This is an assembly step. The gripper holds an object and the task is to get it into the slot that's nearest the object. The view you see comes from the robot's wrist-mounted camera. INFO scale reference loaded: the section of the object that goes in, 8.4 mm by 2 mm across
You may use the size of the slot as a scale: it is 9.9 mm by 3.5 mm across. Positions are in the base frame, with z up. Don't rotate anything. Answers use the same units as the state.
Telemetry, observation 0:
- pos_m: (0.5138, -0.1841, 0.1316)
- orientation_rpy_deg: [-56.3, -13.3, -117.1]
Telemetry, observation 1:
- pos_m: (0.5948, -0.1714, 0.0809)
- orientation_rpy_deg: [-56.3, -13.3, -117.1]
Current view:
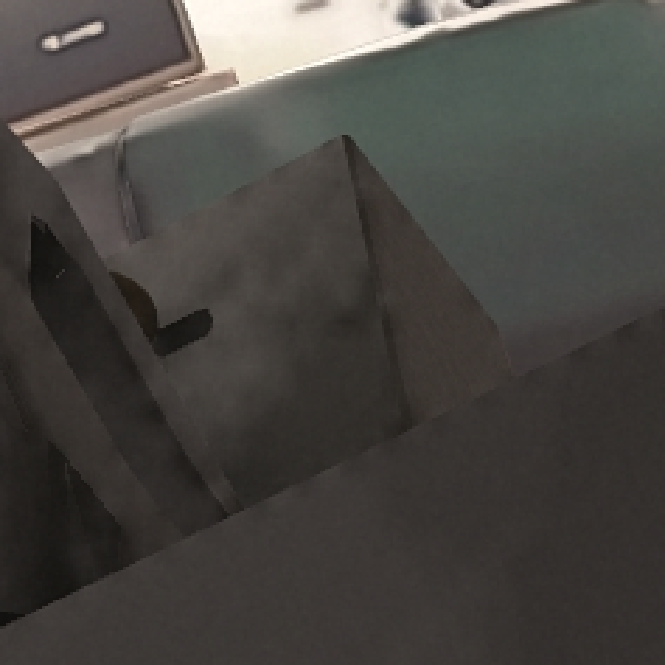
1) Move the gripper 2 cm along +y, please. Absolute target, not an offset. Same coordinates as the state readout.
(0.5948, -0.1514, 0.0809)
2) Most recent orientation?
[-56.3, -13.3, -117.1]
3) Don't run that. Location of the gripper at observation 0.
(0.5138, -0.1841, 0.1316)
